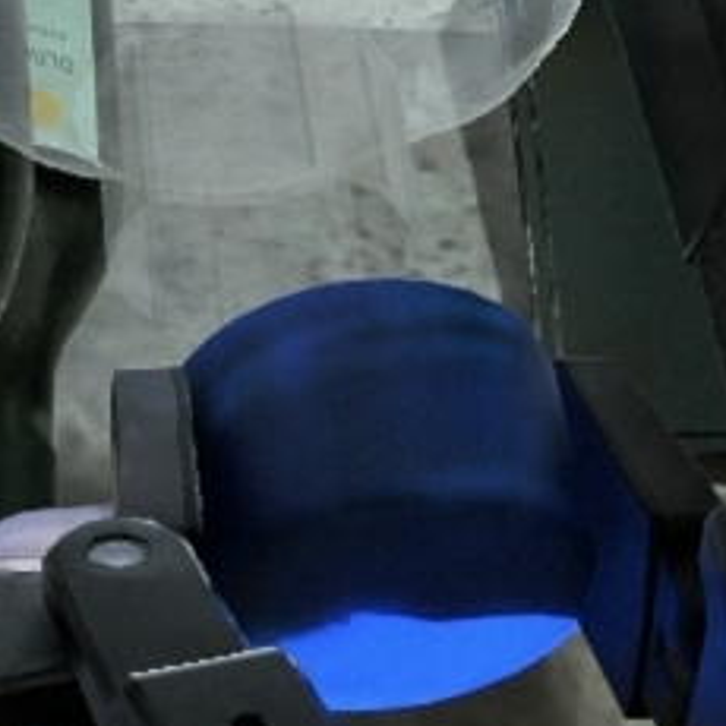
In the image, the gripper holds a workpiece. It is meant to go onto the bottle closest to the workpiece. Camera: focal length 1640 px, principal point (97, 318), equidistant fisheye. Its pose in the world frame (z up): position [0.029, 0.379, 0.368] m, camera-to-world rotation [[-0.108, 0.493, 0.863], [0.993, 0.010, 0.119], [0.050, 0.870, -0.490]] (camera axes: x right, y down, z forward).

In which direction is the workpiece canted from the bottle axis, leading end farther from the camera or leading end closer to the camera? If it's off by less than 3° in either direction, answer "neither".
Farther
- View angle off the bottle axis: 59°
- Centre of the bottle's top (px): (264, 256)
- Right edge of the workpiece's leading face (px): (552, 378)
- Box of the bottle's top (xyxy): [105, 164, 421, 333]
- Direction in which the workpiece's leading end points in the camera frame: [-0.02, -0.76, 0.65]
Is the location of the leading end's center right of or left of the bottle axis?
Right
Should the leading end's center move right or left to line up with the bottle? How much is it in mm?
Left, 8.1 mm
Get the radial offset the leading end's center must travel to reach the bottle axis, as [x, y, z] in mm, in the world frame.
[2.5, -7.8, 0.0]
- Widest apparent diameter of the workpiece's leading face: 391 px
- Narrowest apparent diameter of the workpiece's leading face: 237 px
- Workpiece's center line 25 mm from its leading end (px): (386, 606)
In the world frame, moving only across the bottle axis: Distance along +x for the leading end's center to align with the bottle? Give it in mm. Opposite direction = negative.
2.5
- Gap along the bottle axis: 19.9 mm
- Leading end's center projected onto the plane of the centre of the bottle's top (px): (336, 245)
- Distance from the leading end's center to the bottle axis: 8.1 mm
